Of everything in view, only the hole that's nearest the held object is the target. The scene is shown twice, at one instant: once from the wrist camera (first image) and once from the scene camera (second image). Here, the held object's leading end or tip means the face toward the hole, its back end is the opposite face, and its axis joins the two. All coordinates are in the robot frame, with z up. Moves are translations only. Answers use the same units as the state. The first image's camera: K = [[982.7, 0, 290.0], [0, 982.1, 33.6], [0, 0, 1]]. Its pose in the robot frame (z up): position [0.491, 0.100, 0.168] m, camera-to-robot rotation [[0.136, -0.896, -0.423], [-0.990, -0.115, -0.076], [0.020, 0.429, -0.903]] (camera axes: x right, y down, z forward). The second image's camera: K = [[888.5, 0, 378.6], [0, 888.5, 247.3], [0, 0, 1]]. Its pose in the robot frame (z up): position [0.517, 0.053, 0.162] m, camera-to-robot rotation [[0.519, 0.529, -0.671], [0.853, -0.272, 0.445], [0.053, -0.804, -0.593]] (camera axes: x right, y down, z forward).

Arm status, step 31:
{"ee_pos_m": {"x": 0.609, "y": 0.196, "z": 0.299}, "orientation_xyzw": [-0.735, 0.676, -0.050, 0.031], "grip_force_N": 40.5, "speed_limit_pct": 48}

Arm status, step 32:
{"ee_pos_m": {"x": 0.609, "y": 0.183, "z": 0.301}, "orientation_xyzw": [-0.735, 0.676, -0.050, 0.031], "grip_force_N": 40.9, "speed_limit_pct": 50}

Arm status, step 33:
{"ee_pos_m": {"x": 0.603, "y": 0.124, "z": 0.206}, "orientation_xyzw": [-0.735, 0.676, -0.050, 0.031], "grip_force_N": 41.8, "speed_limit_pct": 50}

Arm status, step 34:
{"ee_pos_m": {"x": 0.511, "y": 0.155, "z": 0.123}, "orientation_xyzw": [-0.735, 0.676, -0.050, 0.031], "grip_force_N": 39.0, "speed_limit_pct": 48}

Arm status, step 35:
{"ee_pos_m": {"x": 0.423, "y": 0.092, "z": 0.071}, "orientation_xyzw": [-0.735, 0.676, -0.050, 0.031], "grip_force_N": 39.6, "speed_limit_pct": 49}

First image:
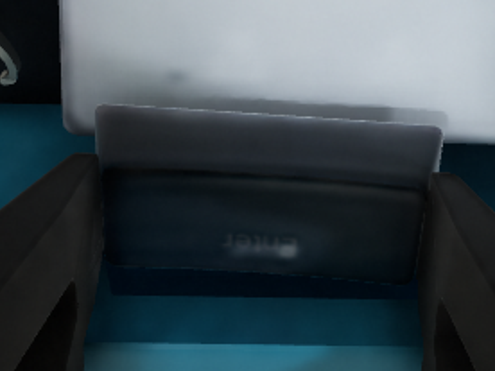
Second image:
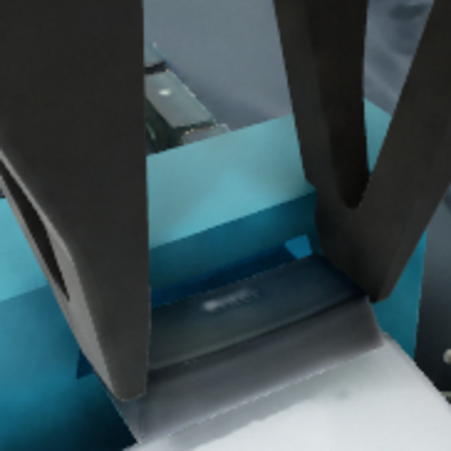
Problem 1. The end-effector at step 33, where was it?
{"x": 0.603, "y": 0.124, "z": 0.206}
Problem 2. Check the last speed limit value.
49%
